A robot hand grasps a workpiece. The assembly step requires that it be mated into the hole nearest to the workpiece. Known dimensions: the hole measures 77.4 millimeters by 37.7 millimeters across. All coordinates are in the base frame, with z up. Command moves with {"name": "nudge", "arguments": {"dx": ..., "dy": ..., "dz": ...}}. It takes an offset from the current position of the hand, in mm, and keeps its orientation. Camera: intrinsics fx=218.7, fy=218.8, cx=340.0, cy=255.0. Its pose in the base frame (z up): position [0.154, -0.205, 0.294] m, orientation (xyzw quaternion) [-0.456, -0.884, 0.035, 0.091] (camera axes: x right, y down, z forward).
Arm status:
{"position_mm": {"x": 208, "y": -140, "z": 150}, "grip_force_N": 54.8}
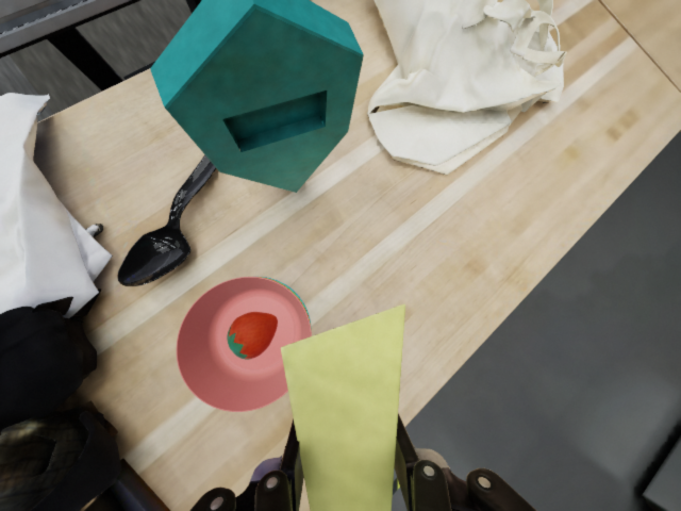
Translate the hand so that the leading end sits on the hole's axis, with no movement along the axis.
{"name": "nudge", "arguments": {"dx": -13, "dy": 8, "dz": -15}}
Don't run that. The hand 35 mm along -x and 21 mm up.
{"name": "nudge", "arguments": {"dx": -35, "dy": 0, "dz": 21}}
